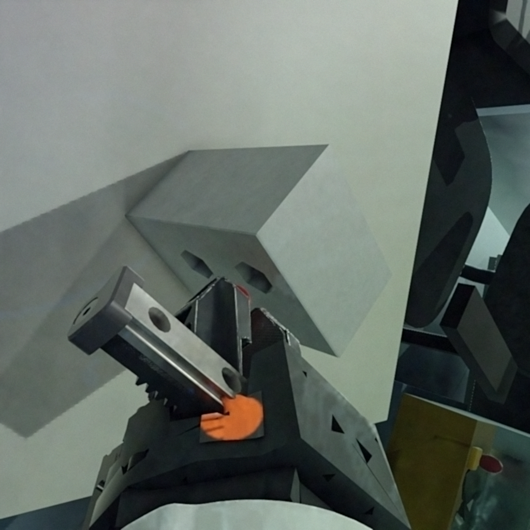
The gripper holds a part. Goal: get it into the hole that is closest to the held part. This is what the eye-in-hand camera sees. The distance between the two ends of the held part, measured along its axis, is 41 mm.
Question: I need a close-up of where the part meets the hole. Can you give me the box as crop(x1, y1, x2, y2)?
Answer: crop(220, 220, 320, 320)
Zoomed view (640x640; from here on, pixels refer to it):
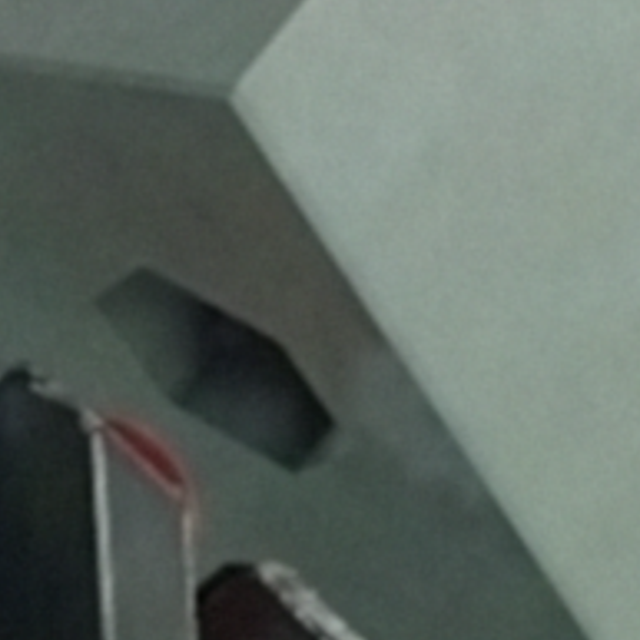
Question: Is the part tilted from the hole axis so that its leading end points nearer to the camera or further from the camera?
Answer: nearer
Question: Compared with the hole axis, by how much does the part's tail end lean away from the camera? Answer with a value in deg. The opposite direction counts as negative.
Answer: +9
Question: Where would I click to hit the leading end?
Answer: x=152, y=439
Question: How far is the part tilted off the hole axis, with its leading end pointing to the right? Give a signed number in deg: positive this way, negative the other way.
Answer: +1
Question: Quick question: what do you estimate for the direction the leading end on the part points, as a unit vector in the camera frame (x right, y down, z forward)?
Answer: [0.61, -0.75, 0.25]
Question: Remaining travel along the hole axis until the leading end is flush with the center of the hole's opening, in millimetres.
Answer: 7.5 mm
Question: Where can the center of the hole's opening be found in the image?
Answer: x=221, y=372
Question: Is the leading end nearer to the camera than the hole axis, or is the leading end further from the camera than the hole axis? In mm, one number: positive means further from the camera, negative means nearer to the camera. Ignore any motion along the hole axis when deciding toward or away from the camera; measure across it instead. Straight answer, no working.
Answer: -4.0
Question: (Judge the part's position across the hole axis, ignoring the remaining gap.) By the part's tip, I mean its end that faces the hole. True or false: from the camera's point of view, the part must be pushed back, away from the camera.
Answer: True
